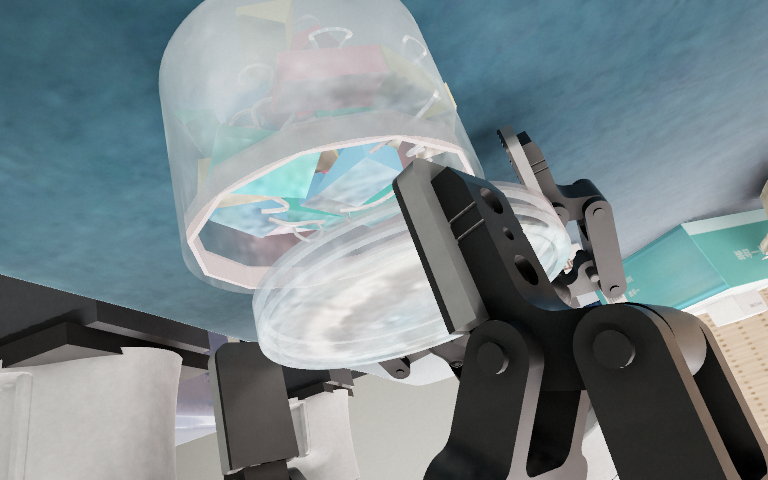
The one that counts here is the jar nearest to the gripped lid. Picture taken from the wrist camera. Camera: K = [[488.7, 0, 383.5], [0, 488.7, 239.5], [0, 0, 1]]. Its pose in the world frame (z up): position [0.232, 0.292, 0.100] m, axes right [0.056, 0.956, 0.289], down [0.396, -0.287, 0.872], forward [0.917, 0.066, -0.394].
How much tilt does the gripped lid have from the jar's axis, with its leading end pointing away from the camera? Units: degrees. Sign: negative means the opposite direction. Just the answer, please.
4
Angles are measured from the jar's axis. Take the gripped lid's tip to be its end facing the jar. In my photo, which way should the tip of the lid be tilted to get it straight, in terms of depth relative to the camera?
Toward the camera
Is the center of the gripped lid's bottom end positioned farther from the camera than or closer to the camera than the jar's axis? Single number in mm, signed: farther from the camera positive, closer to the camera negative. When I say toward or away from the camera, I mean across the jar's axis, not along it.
11.4
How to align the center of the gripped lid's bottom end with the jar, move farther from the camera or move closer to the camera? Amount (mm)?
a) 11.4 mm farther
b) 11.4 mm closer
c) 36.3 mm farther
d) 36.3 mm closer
b
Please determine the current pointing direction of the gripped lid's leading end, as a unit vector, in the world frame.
[0.07, 0.00, -1.00]
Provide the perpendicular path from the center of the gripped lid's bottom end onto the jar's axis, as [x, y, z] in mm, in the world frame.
[-10.7, -16.6, 0.0]
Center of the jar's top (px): (341, 229)
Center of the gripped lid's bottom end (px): (408, 276)
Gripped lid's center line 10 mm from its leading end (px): (417, 303)
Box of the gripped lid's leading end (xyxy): [253, 180, 553, 338]
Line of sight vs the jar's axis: 64°
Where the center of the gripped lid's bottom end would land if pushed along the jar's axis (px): (391, 228)
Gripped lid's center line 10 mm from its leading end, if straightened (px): (417, 304)
